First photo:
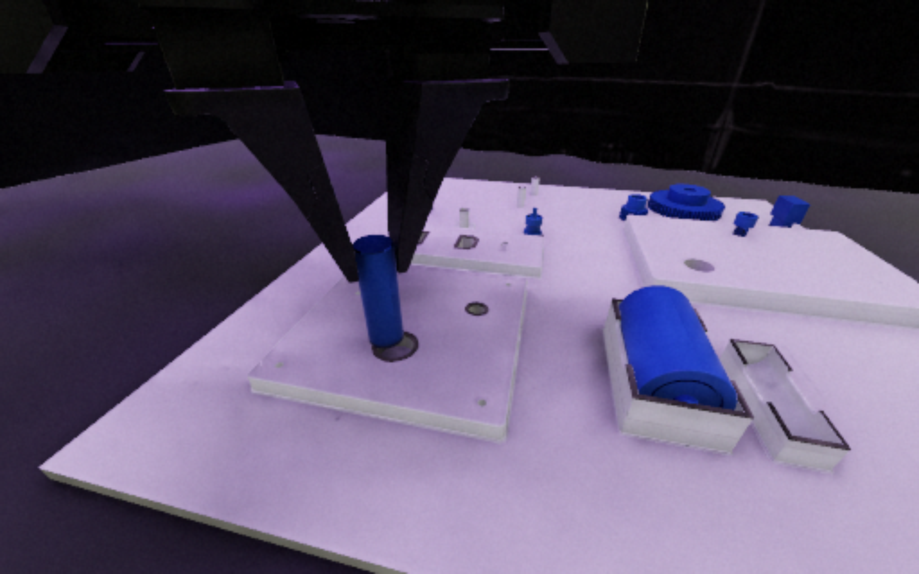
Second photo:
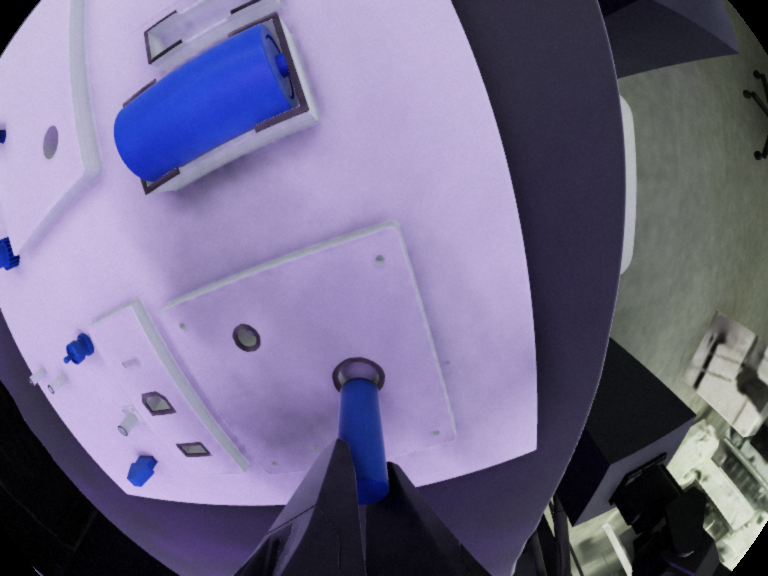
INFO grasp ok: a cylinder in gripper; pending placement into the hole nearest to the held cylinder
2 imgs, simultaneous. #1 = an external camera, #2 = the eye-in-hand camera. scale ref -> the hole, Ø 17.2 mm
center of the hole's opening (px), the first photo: [395, 345]
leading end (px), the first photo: [386, 337]
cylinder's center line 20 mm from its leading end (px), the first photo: [381, 303]
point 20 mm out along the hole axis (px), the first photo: [391, 310]
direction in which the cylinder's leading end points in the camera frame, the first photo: [0.00, 0.82, 0.57]
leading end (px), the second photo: [359, 392]
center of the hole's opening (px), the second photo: [358, 378]
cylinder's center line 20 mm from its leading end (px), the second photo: [360, 425]
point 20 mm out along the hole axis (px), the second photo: [356, 411]
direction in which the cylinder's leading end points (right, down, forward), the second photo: [-0.08, -0.33, 0.94]
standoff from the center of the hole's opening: 3.1 mm
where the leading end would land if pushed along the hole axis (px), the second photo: [359, 387]
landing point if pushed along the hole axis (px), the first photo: [387, 342]
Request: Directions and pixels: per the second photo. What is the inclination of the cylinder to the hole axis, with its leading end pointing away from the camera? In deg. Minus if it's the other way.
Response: 1
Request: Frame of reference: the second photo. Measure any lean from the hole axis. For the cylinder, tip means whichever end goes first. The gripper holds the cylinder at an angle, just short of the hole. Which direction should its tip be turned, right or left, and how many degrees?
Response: Right, 2 degrees
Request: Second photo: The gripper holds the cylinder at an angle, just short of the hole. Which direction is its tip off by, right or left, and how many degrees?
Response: Left, 2 degrees
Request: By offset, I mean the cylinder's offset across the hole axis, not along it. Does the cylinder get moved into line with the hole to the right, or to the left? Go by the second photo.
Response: left
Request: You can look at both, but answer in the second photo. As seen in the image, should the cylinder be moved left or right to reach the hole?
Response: Left
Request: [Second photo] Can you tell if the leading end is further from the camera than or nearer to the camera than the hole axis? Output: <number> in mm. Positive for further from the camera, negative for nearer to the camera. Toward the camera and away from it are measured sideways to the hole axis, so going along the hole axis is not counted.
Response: 4.6
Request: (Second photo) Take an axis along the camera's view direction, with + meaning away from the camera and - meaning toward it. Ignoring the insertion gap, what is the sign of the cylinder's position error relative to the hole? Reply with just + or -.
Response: +
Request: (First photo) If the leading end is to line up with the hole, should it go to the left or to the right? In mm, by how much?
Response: 3.5 mm right
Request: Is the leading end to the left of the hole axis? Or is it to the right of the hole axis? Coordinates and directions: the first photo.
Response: left
